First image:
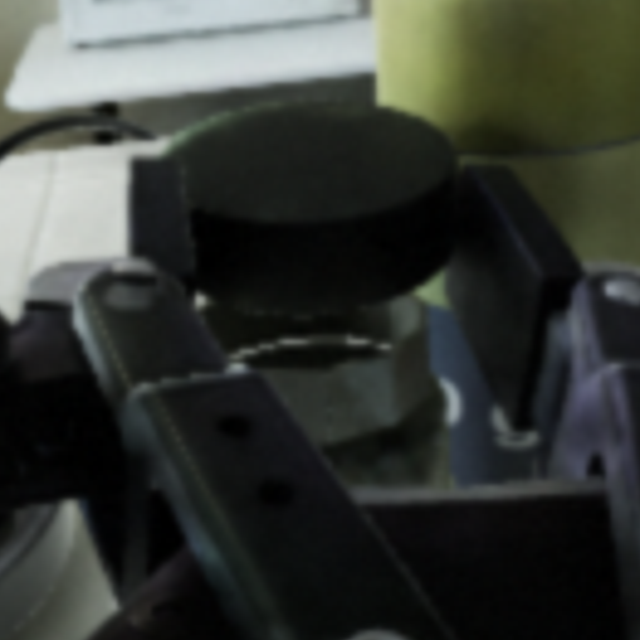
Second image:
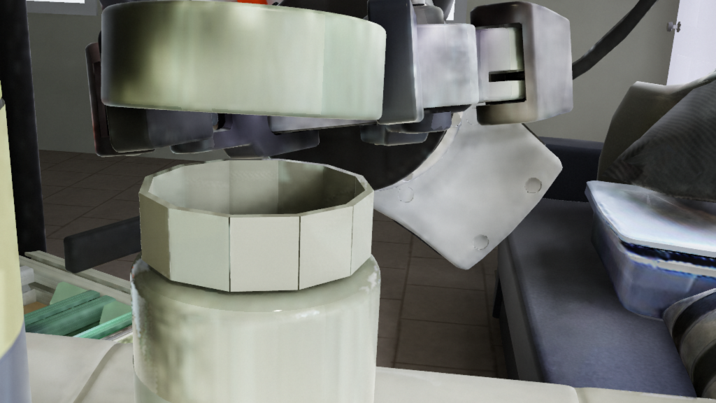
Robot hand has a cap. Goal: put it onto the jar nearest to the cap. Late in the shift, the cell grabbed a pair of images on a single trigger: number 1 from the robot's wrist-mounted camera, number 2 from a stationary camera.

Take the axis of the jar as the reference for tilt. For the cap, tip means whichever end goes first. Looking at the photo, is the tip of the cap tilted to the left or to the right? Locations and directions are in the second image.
To the left.

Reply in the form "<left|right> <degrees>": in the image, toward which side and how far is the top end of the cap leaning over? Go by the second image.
right 2

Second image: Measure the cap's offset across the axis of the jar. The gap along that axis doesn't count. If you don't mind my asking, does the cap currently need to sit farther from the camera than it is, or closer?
farther

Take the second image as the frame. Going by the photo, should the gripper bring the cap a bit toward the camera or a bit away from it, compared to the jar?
A bit away from the camera, 1 mm.

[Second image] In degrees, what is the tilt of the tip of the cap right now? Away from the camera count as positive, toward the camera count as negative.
-9°

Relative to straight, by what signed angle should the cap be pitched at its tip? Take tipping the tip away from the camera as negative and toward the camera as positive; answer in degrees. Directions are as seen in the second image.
-9°
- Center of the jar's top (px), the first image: [305, 319]
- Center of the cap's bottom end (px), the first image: [309, 240]
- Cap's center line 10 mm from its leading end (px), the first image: [306, 181]
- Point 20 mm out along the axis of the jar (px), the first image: [295, 194]
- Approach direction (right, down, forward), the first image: [0.11, 0.96, 0.25]
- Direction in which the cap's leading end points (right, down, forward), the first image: [0.11, 0.91, 0.40]
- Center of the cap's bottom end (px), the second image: [244, 112]
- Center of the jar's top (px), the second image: [257, 183]
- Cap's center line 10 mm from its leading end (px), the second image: [247, 49]
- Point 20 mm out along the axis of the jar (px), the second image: [257, 62]
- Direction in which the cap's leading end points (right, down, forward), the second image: [-0.05, 0.99, 0.12]
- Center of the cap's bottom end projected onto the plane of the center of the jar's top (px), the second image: [245, 185]
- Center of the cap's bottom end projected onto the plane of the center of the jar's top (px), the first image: [314, 313]

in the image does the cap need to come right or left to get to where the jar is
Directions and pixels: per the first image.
left

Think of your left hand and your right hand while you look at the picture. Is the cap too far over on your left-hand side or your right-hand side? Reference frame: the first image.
It's too far over on the right-hand side.
